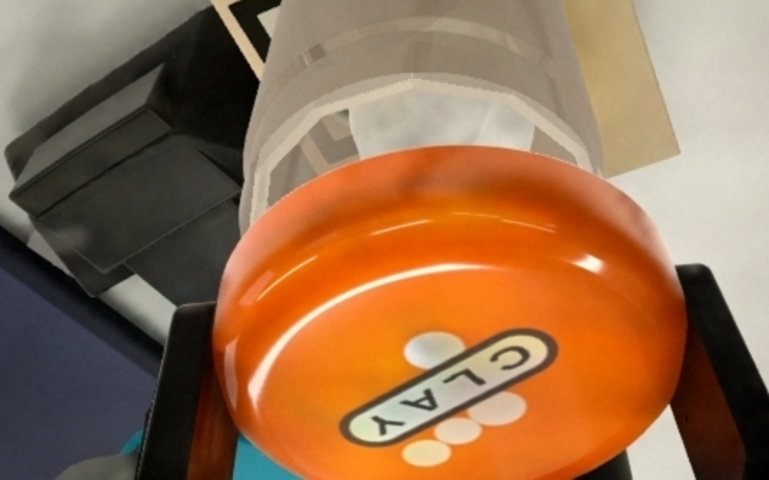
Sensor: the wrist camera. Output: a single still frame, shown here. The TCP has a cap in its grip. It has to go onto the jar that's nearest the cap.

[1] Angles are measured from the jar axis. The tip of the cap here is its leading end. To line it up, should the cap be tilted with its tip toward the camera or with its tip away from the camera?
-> Tilt it 5.9° with its tip away from the camera.
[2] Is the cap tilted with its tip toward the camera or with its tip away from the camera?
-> It's tilted 5.9° with its tip toward the camera.
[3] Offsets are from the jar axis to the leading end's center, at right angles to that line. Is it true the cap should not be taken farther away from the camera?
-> No
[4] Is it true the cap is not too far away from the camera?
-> Yes
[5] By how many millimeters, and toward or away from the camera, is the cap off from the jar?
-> 2.4 mm toward the camera.
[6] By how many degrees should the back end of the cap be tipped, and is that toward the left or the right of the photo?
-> 1.8°, toward the left.
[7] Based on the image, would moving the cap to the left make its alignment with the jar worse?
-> No
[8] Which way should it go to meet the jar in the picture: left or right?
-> Left
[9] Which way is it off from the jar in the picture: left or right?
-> Right
